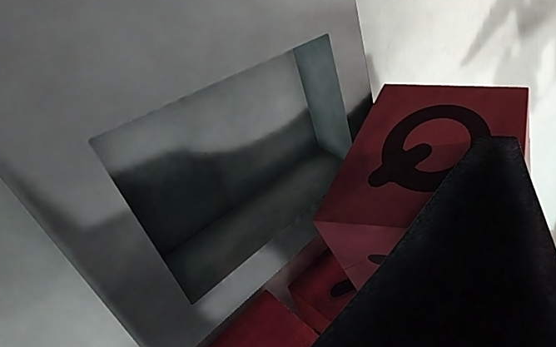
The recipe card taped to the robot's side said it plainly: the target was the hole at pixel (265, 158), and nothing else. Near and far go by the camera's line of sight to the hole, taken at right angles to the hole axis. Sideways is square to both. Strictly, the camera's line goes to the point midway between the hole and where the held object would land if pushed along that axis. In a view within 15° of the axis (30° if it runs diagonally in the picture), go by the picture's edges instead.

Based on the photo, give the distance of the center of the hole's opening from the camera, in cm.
11.8 cm

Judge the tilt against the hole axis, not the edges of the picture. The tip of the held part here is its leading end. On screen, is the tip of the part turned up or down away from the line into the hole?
down

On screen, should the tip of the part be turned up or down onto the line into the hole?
up

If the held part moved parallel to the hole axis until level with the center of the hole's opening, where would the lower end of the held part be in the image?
[351, 176]

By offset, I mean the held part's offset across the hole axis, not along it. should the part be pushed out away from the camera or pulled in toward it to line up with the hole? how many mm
pulled in toward the camera, 35 mm

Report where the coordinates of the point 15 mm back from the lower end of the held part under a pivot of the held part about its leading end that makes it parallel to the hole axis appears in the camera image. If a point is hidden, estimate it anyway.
[411, 209]

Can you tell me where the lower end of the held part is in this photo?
[375, 189]

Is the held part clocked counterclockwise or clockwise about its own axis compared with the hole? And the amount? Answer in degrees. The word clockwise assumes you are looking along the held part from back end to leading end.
counterclockwise, 9 deg

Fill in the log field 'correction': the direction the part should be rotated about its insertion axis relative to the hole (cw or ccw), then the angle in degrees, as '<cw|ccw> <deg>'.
cw 9

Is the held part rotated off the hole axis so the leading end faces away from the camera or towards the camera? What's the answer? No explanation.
towards

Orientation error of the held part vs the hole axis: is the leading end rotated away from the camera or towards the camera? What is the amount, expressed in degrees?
towards, 8 deg

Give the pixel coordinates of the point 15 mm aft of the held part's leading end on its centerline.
[419, 192]

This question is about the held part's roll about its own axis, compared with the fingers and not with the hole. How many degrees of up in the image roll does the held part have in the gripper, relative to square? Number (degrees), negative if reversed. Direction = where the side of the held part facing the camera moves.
1

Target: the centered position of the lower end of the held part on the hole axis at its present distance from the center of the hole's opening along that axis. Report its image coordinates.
[293, 174]
